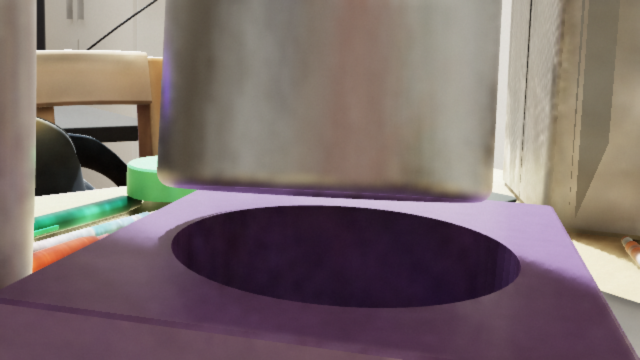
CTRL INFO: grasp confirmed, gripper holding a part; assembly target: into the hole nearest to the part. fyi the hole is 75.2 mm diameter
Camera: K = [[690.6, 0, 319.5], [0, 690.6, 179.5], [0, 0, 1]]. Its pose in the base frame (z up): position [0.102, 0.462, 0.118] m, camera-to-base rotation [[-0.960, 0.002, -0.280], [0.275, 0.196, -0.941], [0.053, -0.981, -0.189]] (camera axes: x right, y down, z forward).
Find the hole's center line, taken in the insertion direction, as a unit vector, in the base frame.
[0.00, 0.00, -1.00]
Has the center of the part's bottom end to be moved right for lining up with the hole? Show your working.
Lower end at [323, 195], hole at [344, 244]
Gap along the axis ≈ 10.5 mm
Pushed straight in, it lands at [321, 241]
Its miss has a component of 24.0 px left
Scale that way ≈ 4.49 px/mm
Offset = 24.0 / 4.49 = 5.3 mm
Answer: yes
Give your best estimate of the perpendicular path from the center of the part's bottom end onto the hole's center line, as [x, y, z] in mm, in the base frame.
[-4.6, 3.1, 0.0]
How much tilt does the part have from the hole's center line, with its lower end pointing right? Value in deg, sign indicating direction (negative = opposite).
0
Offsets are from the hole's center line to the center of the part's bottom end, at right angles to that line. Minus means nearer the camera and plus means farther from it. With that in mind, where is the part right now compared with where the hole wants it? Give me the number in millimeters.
+1.6 mm
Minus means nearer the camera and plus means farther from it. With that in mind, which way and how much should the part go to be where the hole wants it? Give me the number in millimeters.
-1.6 mm
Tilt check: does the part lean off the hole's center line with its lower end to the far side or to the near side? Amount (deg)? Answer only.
near side, 13°
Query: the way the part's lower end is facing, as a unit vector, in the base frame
[0.06, 0.22, -0.97]
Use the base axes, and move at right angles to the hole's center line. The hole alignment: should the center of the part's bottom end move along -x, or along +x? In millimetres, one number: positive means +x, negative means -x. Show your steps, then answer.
Move right ≈ 5.3 mm, along [-0.95, 0.31, 0.00]
Move to the far side ≈ -1.6 mm, along [-0.31, -0.95, 0.00]
x: 5.3 × -0.95 + -1.6 × -0.31 = -4.5 mm
Answer: -4.5
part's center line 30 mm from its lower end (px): [330, 60]
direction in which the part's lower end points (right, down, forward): [-0.05, 1.00, -0.04]
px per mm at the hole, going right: 4.5
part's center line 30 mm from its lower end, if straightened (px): [331, 57]
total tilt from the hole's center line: 13°
